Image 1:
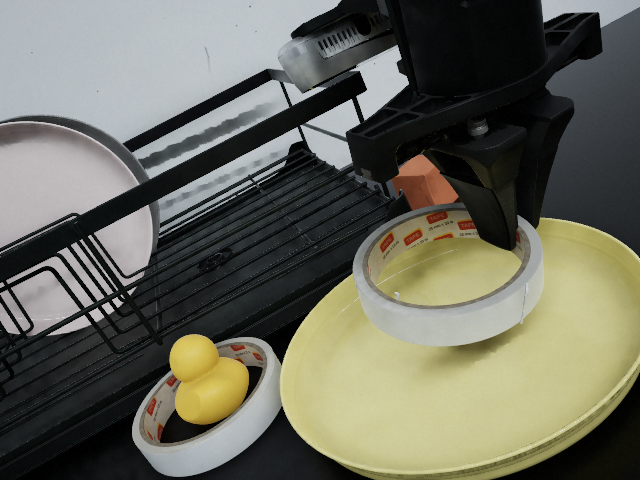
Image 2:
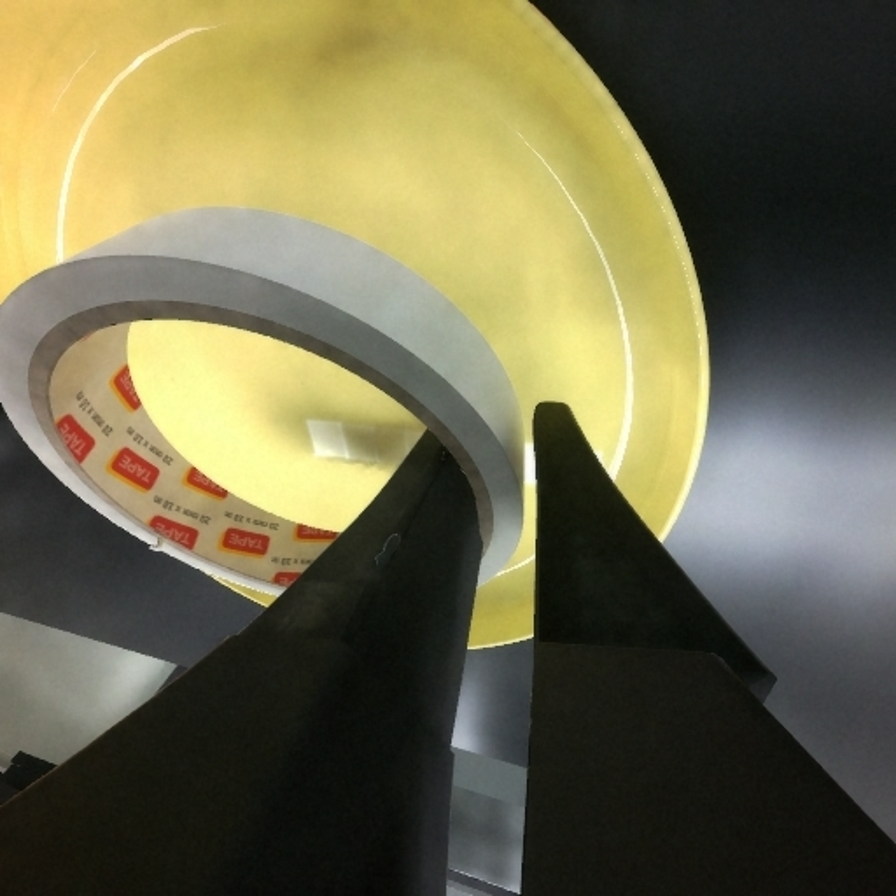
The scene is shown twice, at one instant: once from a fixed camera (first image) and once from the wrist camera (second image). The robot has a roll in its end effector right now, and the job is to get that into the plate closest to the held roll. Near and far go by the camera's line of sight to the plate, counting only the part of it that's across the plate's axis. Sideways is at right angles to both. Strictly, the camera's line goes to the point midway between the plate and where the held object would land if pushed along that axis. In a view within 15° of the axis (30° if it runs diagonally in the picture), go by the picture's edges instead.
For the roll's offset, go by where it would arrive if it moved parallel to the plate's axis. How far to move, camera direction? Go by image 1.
12.6 mm toward the camera.

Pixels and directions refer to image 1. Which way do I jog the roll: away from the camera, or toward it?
toward

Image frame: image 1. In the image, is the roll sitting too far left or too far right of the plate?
Right

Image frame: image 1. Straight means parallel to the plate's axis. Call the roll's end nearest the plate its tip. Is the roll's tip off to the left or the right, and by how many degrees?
The left, 9°

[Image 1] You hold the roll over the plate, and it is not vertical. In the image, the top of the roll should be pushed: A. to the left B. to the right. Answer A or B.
A

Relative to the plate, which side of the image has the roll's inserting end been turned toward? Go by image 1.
Left

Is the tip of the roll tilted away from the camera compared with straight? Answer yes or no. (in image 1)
yes

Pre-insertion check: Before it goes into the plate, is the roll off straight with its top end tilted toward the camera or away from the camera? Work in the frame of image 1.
Its top end is tilted 8° toward the camera.
